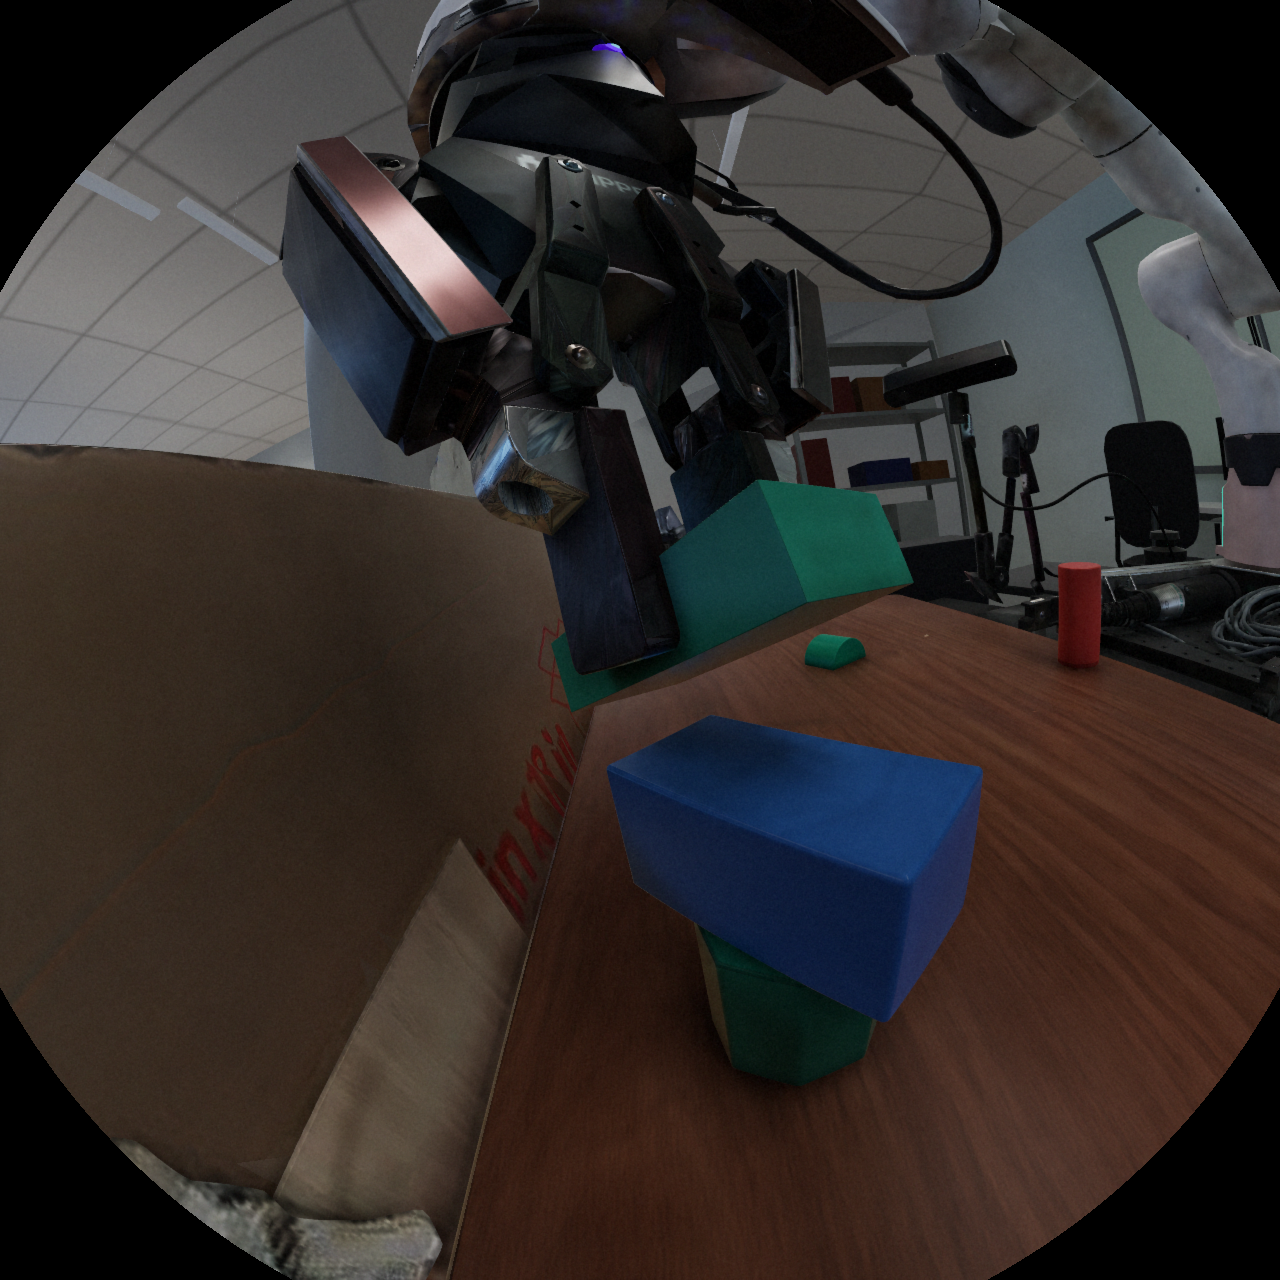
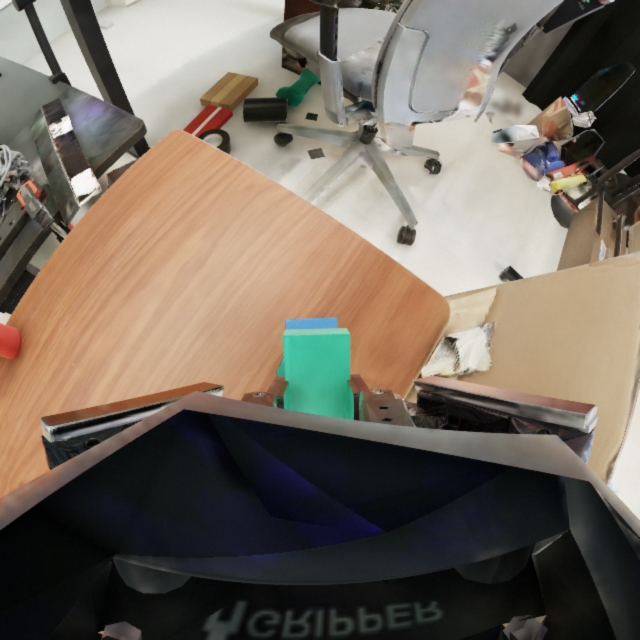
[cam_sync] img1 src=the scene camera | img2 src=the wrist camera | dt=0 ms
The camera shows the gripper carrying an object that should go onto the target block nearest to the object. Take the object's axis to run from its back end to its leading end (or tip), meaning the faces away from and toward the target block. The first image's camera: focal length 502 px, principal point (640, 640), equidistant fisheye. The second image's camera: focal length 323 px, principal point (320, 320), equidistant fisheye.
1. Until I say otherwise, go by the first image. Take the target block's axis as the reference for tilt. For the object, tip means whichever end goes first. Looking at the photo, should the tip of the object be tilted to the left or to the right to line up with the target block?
To the left.

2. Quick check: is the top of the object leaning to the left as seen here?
Yes.

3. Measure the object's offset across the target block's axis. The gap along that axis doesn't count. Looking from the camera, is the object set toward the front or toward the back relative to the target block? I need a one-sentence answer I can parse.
It is set toward the back.

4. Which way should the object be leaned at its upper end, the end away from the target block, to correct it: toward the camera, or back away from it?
Toward the camera

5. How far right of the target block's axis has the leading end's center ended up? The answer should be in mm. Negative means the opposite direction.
-7.4

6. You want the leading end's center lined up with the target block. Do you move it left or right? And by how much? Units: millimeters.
Right, 7.4 mm
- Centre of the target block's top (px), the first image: (779, 771)
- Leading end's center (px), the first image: (719, 658)
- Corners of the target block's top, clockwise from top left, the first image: (601, 764), (711, 710), (987, 764), (910, 885)
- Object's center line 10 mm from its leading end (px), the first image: (700, 601)
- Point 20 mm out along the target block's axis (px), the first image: (766, 651)
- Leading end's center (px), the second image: (317, 391)
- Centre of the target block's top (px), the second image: (314, 372)
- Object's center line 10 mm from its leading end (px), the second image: (317, 399)
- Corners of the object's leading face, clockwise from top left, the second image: (285, 329), (346, 327), (346, 445), (291, 446)
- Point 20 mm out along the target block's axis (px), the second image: (318, 368)
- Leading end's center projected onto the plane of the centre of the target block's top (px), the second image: (314, 391)
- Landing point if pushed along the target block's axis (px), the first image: (733, 756)

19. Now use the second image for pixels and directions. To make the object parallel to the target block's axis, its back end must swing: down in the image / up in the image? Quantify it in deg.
Up, 21°

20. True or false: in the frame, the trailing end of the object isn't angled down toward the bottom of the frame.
False

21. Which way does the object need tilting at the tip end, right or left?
Left

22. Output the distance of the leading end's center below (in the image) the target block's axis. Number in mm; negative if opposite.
10.6

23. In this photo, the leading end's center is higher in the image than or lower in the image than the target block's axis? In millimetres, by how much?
Lower, 10.6 mm
